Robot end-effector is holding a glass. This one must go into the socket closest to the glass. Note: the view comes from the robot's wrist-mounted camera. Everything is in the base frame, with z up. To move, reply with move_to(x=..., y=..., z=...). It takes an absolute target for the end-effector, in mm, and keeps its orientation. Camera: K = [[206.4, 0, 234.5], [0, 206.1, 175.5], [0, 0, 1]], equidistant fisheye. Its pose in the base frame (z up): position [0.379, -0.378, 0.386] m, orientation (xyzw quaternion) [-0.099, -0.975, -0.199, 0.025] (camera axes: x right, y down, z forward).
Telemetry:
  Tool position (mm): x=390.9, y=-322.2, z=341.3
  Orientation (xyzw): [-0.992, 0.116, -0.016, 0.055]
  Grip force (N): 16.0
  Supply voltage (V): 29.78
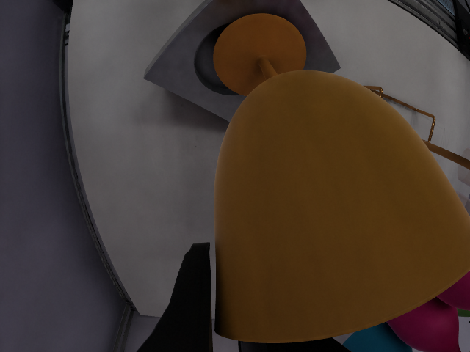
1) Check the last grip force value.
16.0 N

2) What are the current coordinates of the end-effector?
x=390.9, y=-322.2, z=341.3
